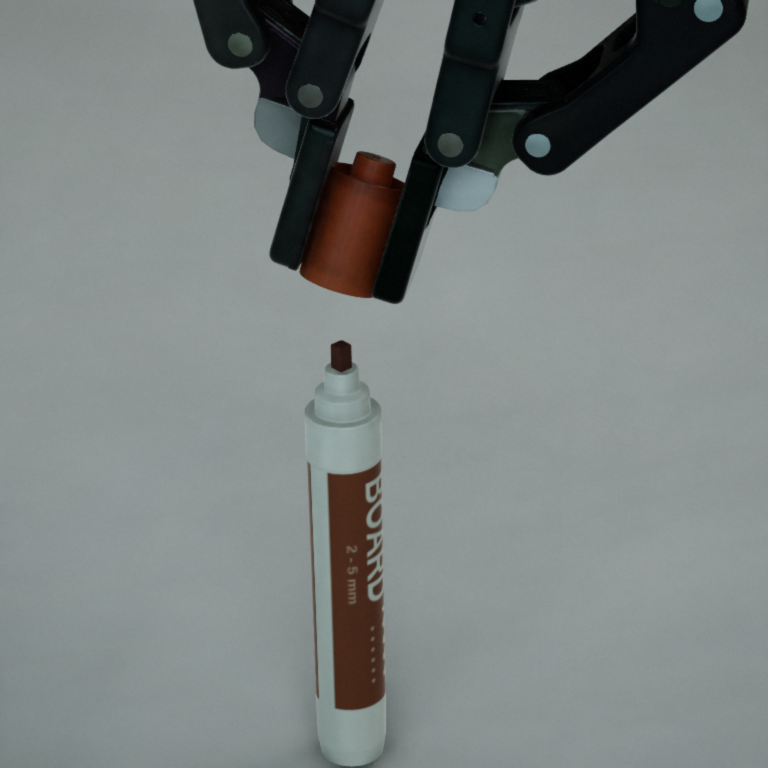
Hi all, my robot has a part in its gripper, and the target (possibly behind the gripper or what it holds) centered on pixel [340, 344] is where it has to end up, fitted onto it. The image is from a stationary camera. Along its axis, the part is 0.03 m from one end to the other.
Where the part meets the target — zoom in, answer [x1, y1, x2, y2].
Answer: [230, 150, 470, 390]
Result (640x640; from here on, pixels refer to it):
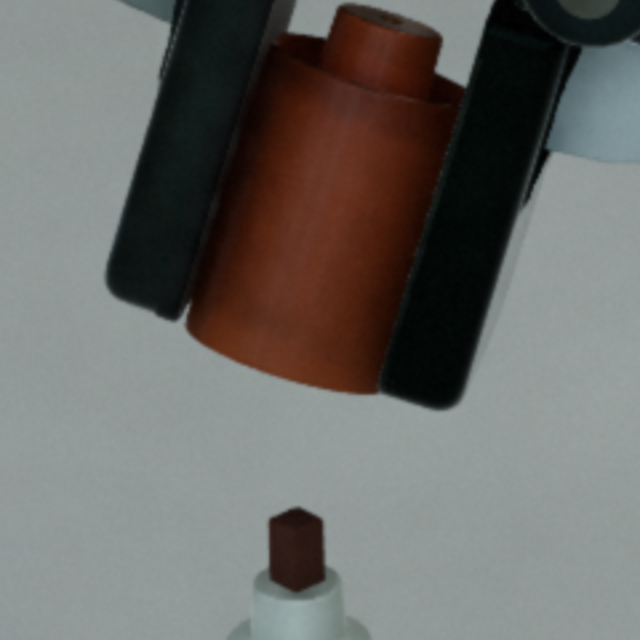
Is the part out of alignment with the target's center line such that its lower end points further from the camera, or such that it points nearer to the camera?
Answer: Nearer
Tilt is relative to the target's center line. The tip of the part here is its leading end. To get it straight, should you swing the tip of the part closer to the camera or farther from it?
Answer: farther
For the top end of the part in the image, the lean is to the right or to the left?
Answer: right
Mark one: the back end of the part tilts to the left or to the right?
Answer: right
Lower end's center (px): (286, 358)
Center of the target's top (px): (295, 517)
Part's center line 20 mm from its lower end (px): (355, 135)
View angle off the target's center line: 63°
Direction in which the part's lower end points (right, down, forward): [-0.30, 0.93, 0.23]
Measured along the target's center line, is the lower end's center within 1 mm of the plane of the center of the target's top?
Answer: No
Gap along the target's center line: 15.1 mm
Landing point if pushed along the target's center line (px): (290, 517)
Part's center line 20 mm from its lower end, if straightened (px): (280, 142)
